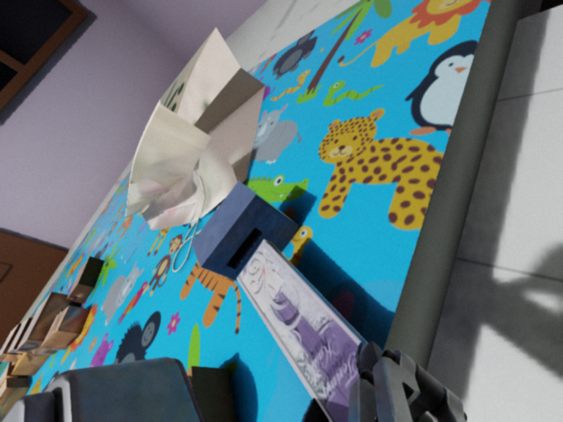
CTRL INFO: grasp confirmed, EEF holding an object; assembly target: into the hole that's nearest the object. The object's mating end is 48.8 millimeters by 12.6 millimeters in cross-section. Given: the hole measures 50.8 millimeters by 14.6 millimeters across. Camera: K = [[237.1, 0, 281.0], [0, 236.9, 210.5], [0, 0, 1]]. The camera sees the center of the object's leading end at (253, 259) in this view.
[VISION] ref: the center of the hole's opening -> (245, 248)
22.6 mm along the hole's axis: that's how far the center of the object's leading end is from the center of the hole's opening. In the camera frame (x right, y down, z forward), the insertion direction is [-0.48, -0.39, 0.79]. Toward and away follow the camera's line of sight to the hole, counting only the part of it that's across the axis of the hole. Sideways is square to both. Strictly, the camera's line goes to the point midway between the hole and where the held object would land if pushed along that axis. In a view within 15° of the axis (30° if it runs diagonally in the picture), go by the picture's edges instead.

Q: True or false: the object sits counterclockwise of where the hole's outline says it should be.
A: True.

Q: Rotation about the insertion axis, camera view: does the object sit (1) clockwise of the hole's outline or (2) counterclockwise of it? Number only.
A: 2

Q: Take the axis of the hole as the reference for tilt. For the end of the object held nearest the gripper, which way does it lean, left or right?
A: right

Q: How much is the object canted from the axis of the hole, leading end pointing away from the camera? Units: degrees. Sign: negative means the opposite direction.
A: -6

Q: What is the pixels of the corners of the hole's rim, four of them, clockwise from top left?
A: (254, 227), (264, 233), (236, 269), (225, 265)

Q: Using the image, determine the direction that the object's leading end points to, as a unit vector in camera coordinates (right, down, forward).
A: [-0.55, -0.44, 0.71]

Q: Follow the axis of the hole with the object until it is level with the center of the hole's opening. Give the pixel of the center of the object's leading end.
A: (245, 248)
